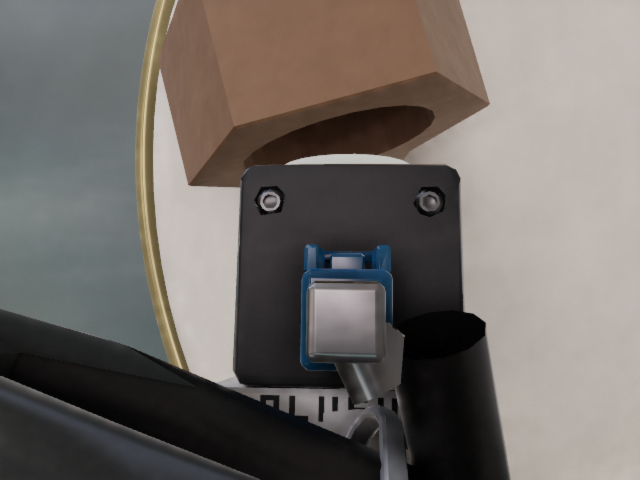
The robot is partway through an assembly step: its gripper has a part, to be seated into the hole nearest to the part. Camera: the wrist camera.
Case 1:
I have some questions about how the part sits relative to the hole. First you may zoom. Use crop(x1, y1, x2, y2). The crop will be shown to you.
crop(130, 0, 480, 350)
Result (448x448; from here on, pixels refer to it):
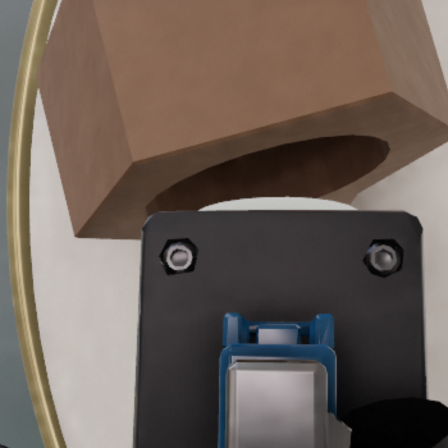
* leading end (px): (276, 217)
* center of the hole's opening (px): (266, 187)
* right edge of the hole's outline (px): (389, 152)
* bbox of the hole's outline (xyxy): [143, 134, 390, 228]
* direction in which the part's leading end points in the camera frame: [0.00, -1.00, 0.08]
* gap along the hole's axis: 6.1 mm
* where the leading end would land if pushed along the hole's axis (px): (270, 196)
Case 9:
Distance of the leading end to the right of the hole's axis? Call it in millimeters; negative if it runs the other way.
0.5
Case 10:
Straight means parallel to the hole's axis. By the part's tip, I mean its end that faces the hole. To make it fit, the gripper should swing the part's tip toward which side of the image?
Left
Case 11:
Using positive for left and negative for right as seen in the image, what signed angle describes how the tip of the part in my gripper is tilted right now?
-14°
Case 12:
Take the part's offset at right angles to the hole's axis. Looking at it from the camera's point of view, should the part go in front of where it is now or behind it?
front
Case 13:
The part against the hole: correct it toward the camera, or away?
toward the camera
